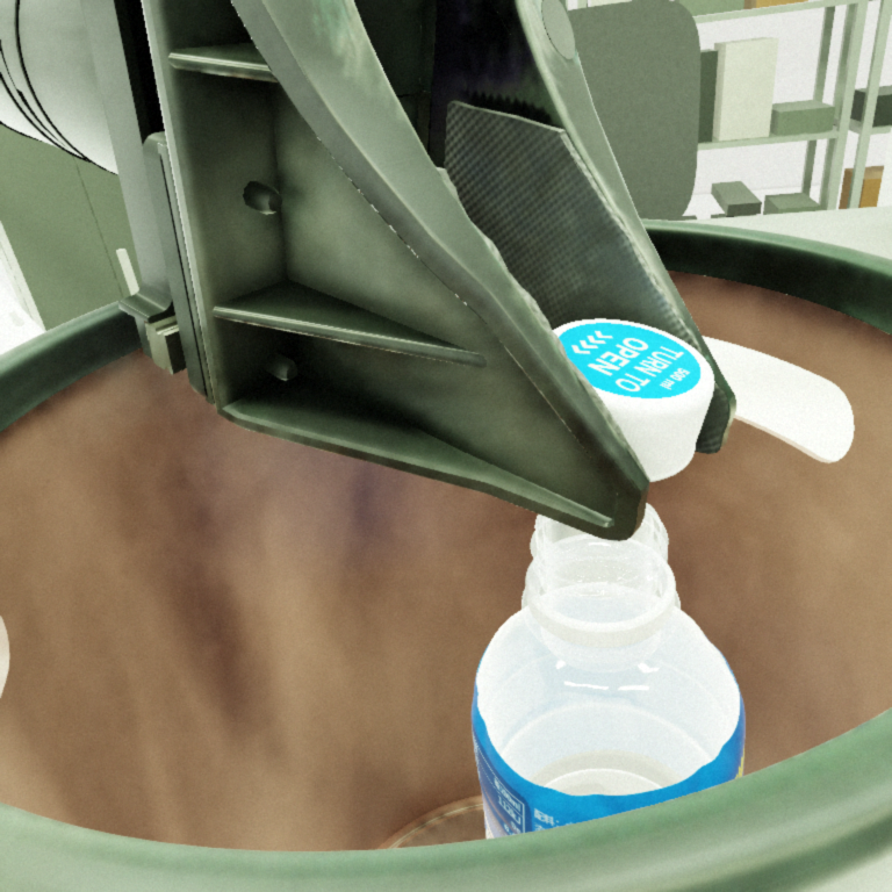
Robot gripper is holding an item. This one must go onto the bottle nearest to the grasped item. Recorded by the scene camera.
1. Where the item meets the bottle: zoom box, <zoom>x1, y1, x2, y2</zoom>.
<zoom>420, 220, 810, 610</zoom>
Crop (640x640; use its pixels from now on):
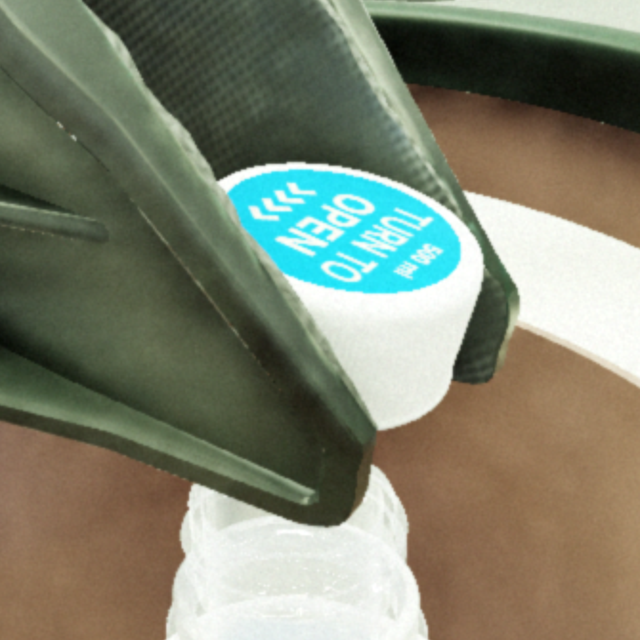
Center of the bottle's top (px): (290, 495)
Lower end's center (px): (307, 342)
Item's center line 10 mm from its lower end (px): (328, 266)
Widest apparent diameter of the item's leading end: 286 px
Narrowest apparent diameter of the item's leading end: 157 px
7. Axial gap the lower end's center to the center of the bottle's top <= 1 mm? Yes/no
No
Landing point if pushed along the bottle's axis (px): (307, 500)
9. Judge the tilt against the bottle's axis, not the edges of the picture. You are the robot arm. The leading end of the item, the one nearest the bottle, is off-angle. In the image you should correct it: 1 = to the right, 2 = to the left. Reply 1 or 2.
1
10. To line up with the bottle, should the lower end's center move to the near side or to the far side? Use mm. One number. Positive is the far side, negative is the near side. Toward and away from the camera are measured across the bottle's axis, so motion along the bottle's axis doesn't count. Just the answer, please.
0.9
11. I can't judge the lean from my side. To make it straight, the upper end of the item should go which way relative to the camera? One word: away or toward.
away
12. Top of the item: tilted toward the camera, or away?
Toward
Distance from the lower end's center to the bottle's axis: 2.2 mm
